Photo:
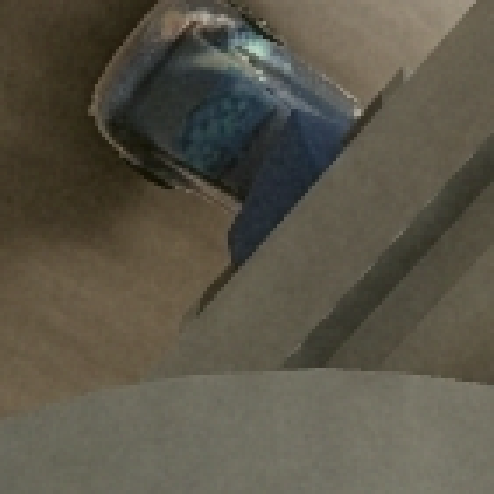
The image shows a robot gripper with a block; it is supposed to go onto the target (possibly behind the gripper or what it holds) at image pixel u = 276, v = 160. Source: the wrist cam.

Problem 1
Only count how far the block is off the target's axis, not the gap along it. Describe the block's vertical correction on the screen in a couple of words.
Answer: Move it up
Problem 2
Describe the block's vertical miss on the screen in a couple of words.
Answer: Too far down
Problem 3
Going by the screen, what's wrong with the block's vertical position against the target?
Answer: It's low
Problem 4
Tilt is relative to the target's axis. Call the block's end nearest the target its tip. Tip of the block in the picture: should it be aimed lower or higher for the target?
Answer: lower
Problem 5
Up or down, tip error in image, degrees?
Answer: Up 5°
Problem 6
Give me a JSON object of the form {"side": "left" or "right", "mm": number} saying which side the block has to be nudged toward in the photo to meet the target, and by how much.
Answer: {"side": "left", "mm": 5.2}
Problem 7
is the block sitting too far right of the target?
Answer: yes
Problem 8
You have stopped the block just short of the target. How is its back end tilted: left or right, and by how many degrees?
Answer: Left, 7°
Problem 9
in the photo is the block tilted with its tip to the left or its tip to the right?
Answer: right
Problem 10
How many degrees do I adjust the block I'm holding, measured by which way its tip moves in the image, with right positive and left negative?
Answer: -7°
